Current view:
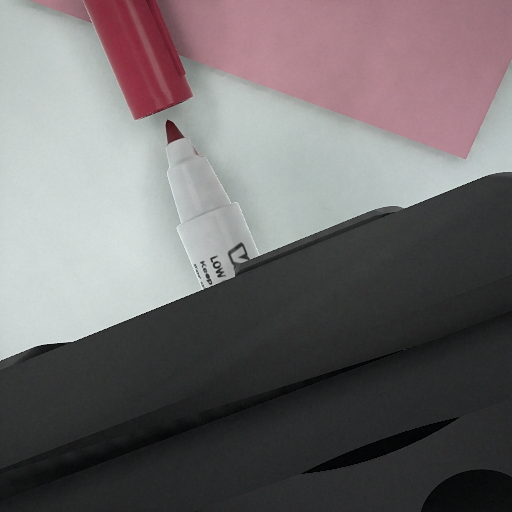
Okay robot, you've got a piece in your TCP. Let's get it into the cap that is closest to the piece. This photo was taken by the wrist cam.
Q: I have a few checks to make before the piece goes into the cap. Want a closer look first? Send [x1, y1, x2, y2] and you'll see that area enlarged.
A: [80, 80, 240, 240]
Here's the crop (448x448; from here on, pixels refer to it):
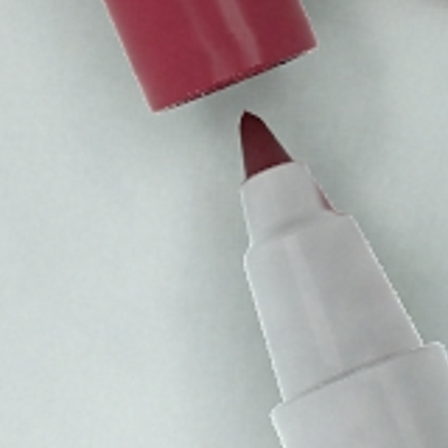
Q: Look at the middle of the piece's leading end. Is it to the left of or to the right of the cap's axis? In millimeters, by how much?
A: 0.3 mm left
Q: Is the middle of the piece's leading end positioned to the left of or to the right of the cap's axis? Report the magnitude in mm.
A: 0.3 mm left
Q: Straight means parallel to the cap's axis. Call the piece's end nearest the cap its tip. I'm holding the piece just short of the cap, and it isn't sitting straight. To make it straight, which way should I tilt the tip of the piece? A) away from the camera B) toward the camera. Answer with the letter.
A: B
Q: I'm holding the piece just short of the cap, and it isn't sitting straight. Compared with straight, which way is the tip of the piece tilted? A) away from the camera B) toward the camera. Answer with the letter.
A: A
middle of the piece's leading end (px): [244, 109]
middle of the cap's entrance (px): [236, 81]
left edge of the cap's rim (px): [161, 111]
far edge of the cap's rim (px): [237, 83]
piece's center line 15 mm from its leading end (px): [311, 270]
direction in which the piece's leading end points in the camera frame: [-0.38, -0.92, -0.05]
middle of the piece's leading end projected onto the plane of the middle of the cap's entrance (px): [233, 82]
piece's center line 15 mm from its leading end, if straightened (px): [313, 270]
